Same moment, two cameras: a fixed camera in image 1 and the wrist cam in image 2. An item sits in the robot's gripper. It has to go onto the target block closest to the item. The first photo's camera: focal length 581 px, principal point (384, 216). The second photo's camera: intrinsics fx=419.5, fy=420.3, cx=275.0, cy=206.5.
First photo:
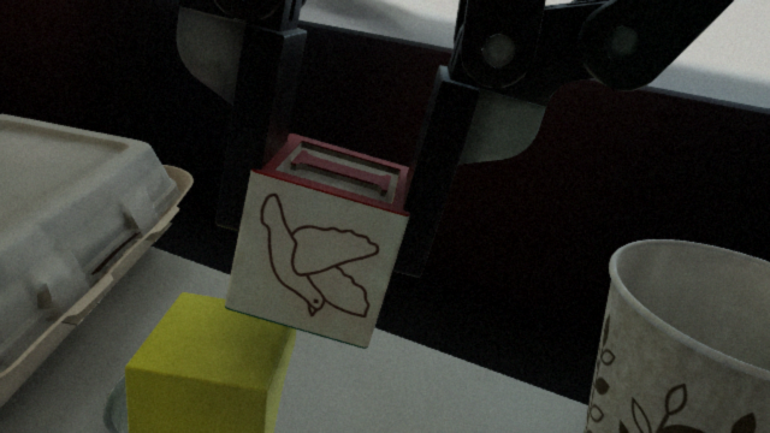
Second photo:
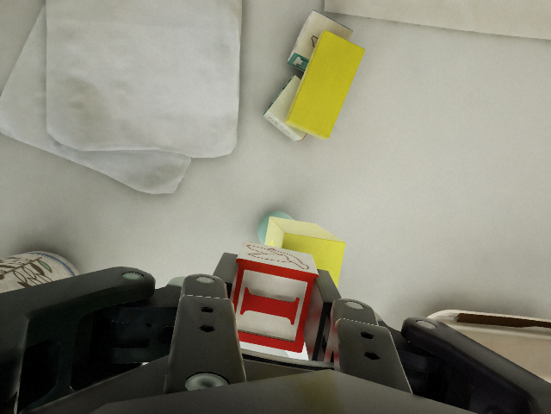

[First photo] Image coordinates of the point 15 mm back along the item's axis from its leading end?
(326, 233)
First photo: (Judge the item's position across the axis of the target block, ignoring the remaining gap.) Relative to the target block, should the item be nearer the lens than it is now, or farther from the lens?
Nearer
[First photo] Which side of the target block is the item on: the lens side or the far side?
the far side
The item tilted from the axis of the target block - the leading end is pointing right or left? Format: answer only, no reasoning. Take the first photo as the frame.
left
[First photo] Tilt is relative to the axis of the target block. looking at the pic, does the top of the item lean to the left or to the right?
right
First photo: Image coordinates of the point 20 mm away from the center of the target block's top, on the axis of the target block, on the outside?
(221, 256)
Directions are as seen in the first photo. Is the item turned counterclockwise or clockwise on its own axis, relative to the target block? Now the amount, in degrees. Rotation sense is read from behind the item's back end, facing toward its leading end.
1° clockwise
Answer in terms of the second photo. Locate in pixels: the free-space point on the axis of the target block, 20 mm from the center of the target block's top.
(320, 281)
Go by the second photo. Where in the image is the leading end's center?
(270, 281)
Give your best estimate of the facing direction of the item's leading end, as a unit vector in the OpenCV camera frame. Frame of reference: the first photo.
[-0.26, 0.89, 0.37]
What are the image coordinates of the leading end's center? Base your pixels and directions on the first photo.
(311, 293)
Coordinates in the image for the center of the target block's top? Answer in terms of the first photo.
(219, 335)
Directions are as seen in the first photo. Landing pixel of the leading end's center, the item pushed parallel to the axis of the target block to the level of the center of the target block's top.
(307, 335)
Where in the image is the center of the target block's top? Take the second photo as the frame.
(309, 268)
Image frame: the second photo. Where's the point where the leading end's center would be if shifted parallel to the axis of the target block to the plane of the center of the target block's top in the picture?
(267, 274)
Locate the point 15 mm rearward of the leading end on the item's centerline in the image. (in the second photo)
(270, 292)
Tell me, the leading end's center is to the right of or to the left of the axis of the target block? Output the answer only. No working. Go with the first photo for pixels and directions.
right
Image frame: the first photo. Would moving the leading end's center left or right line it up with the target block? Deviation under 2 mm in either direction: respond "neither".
left
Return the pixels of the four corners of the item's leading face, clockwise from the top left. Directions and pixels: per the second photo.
(243, 240), (312, 254), (297, 320), (229, 307)
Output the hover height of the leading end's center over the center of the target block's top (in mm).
11
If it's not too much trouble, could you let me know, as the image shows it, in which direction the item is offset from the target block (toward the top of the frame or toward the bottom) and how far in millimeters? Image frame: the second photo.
Toward the bottom of the frame, 2 mm
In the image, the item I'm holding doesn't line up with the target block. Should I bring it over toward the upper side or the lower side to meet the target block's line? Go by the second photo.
upper
